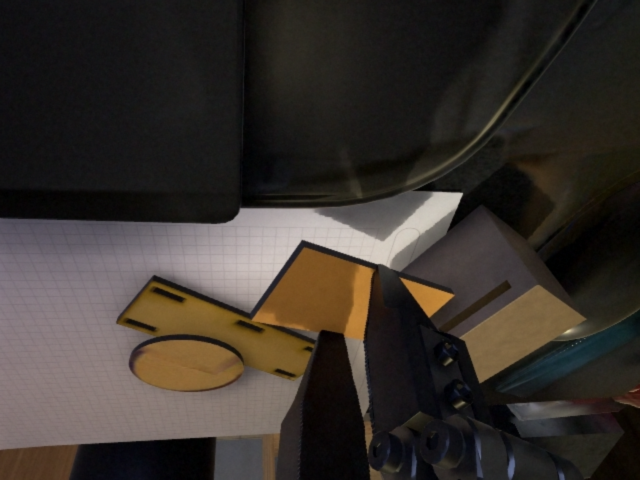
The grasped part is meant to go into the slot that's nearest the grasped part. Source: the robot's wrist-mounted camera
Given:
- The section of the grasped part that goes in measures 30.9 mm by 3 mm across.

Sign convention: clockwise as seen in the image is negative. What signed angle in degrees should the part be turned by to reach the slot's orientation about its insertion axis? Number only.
-2

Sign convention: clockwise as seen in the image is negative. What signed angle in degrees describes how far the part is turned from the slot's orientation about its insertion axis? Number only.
2

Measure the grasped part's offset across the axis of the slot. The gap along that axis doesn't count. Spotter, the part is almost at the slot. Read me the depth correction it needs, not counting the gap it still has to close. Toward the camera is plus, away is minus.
+6.9 mm

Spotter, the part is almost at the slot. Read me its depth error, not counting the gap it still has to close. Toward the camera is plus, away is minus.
-6.9 mm

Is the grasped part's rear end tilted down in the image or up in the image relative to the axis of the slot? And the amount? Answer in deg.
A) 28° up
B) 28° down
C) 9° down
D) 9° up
C

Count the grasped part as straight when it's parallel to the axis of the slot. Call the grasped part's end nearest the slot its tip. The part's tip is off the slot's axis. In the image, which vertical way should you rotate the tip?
Down
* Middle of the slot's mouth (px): (472, 309)
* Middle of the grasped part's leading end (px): (424, 318)
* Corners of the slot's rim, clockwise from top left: (438, 328), (506, 279), (511, 287), (441, 336)
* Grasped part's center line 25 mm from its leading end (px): (372, 305)
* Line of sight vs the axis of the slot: 38°
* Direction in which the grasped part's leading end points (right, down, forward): [0.82, 0.27, 0.51]
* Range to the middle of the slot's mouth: 16.6 cm
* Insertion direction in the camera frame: [0.76, 0.41, 0.51]
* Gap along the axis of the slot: 12.1 mm
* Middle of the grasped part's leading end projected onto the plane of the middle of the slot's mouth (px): (444, 328)
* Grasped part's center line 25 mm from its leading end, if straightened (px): (376, 294)
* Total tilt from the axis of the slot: 9°
